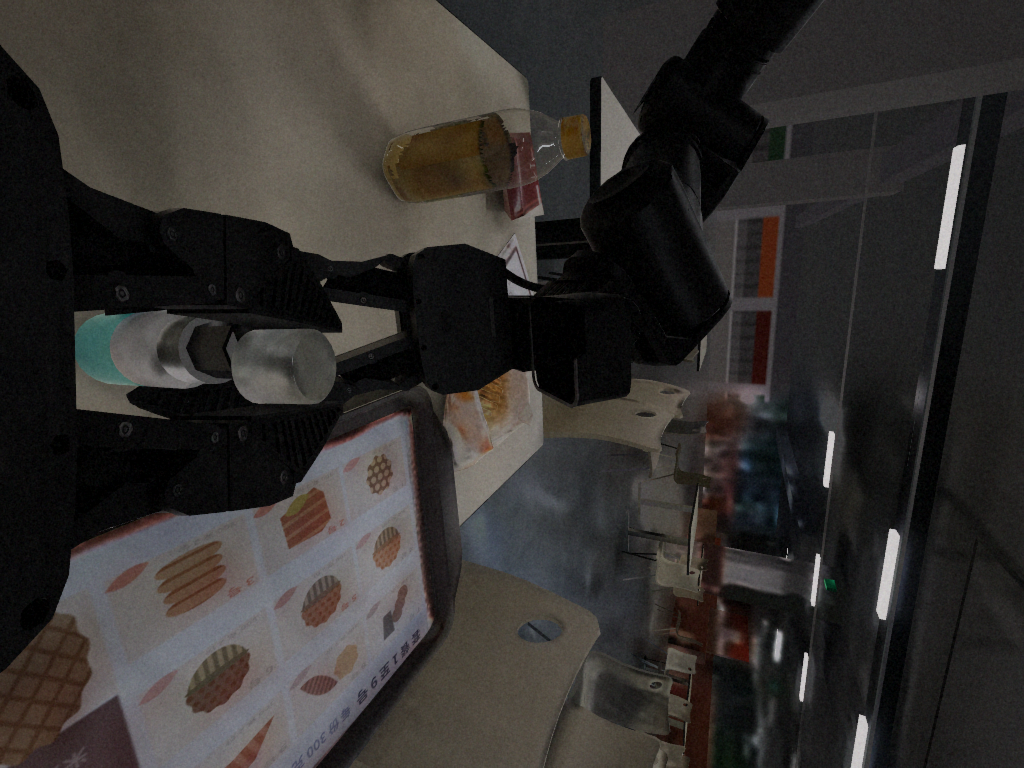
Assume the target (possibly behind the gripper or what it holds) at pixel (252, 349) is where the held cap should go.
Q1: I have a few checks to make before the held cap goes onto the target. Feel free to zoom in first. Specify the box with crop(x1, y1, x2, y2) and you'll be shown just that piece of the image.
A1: crop(180, 270, 360, 450)
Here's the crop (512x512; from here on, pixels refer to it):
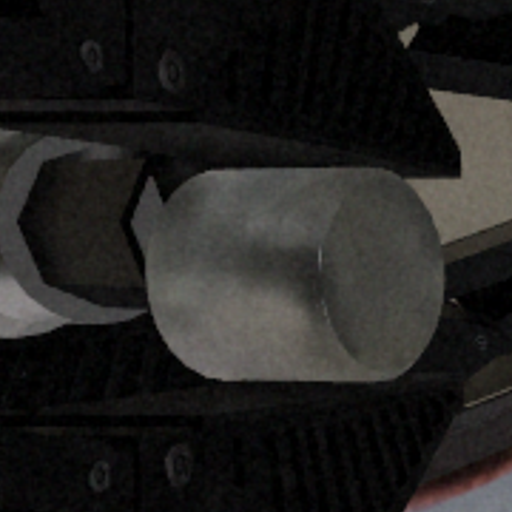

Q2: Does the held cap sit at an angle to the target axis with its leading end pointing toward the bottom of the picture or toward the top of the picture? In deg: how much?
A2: 1.0° down

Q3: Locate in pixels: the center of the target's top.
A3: (204, 225)

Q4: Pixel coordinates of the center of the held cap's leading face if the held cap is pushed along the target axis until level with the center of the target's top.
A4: (205, 274)

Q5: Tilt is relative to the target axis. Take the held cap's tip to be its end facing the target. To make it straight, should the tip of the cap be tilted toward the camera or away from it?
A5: The tip should be tilted 12.5° away from the camera.

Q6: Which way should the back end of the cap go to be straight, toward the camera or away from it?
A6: Toward the camera, by 12.5°.

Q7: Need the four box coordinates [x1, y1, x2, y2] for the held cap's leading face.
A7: [145, 169, 302, 380]

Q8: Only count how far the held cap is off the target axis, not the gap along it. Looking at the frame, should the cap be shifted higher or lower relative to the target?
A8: Higher

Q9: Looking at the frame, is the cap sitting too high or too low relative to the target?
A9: Too low

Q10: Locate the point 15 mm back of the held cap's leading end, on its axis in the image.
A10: (321, 275)

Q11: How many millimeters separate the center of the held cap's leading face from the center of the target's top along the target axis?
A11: 5.2 mm

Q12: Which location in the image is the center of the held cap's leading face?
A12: (230, 275)

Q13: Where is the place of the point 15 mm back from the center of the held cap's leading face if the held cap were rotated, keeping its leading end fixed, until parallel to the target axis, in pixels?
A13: (303, 277)

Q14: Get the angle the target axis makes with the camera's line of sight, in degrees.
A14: 35.9

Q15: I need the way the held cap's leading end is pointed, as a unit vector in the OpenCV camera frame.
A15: [-0.98, -0.01, 0.22]

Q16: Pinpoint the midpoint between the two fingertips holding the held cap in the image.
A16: (372, 275)
